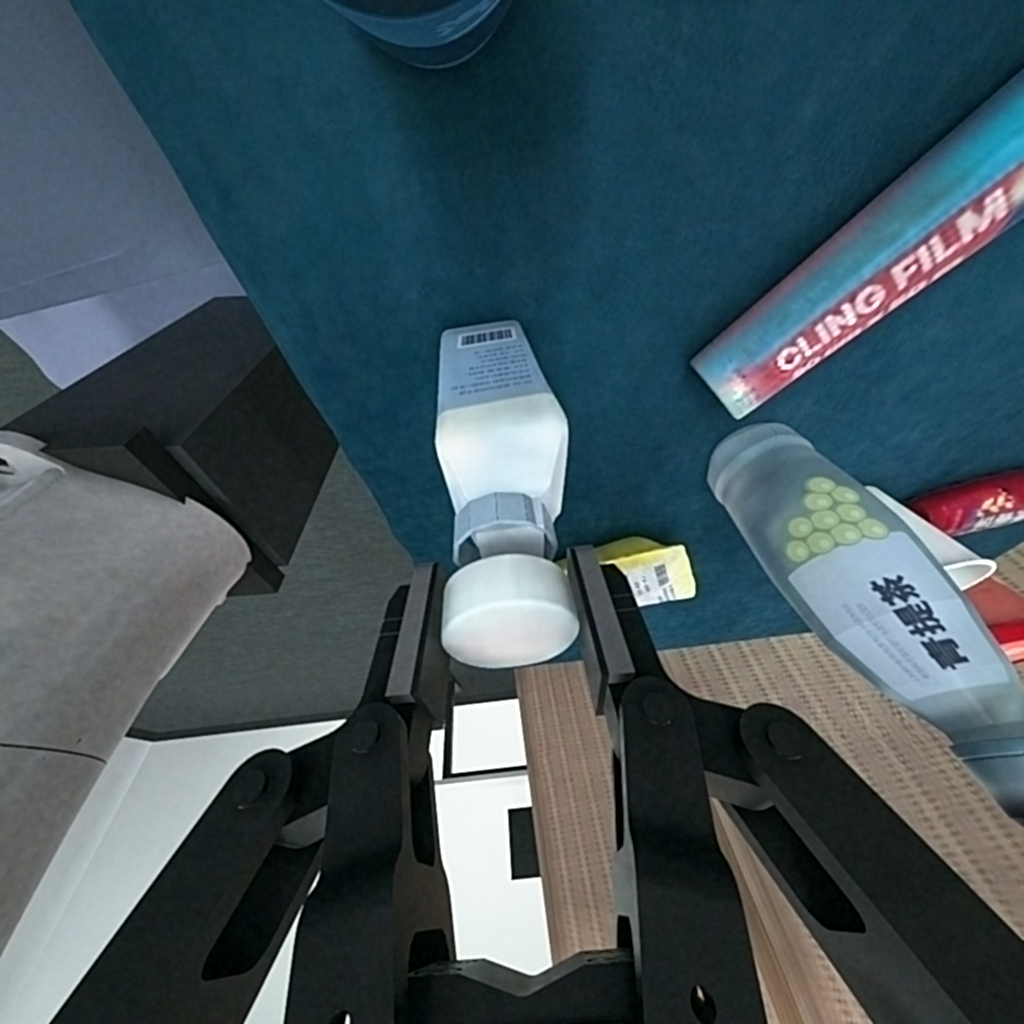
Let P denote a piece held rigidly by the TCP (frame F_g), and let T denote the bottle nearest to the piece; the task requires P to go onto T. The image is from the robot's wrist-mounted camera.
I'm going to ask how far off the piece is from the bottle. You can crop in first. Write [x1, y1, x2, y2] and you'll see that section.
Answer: [410, 440, 630, 660]
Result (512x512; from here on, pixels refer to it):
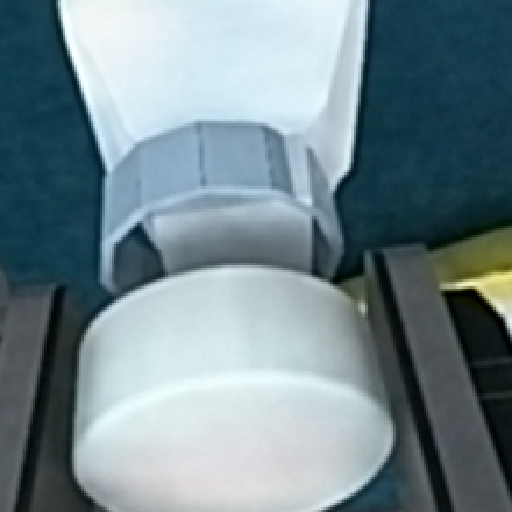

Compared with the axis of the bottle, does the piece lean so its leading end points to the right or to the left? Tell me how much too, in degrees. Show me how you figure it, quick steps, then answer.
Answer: Leading end at (227, 356)
10 mm back along its center line: (232, 433)
If it were straight, that would be at (233, 435)
The difference has a component of 0.7 px to the left
At about 8.76 px/mm, that's 0.7 / 8.76 = 0.1 mm
Its tail end leans asin(0.1 / 10) = 1° that way, so its leading end points to the right
=> 1° right

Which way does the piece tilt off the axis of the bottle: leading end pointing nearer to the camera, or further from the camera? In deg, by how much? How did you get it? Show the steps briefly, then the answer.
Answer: Leading end at (227, 356)
10 mm back along its center line: (232, 433)
If it were straight, that would be at (233, 435)
The difference has a component of 2.0 px nearer to the camera
At about 3.72 px/mm, that's 2.0 / 3.72 = 0.5 mm
Its tail end leans asin(0.5 / 10) = 3° that way, so its leading end points further from the camera
=> 3° further

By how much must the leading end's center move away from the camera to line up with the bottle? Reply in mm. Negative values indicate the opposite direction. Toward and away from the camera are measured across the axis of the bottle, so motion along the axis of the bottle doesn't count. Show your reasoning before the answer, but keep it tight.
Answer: Leading end at (227, 356), bottle at (223, 264)
Gap along the axis ≈ 12.3 mm
Pushed straight on, it lands at (220, 274)
Its miss has a component of 9.4 px further from the camera
Scale that way ≈ 4.38 px/mm
Offset = 9.4 / 4.38 = 2.1 mm
=> -2.1
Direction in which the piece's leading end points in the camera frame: [-0.07, -0.70, 0.71]
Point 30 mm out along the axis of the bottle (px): (242, 495)
